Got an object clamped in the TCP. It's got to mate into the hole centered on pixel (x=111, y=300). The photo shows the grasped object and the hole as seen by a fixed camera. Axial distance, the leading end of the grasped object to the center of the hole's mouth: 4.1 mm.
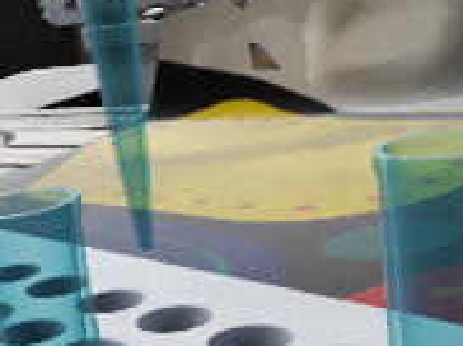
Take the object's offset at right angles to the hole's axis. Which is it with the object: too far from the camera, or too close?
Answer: Too far from the camera, 2.8 mm.
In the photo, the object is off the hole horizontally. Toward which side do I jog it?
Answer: The left side
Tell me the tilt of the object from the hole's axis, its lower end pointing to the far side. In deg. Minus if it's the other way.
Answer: 0
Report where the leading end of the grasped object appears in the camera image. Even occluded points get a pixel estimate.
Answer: x=147, y=251
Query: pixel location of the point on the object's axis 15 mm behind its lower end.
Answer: x=125, y=117
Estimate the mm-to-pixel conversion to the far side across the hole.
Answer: 2.9
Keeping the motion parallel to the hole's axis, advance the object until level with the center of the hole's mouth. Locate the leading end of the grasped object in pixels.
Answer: x=152, y=286
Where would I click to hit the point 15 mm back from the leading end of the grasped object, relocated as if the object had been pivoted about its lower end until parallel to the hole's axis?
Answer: x=126, y=117
